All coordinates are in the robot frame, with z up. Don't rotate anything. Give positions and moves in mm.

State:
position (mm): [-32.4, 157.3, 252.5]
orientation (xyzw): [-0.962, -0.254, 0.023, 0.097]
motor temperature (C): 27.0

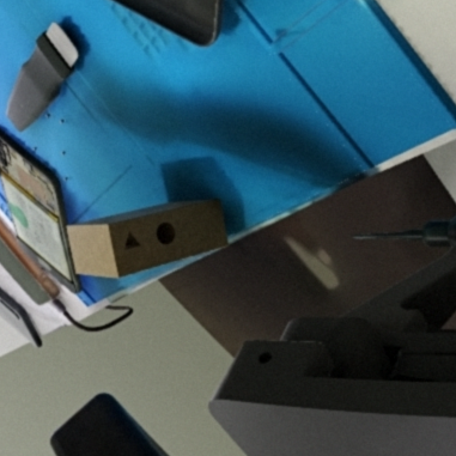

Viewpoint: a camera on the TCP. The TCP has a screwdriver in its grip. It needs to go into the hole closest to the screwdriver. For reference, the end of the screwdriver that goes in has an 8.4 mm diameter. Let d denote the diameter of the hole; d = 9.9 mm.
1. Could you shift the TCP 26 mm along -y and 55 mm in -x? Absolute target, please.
[-87.4, 131.3, 252.5]
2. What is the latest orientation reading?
[-0.962, -0.254, 0.023, 0.097]
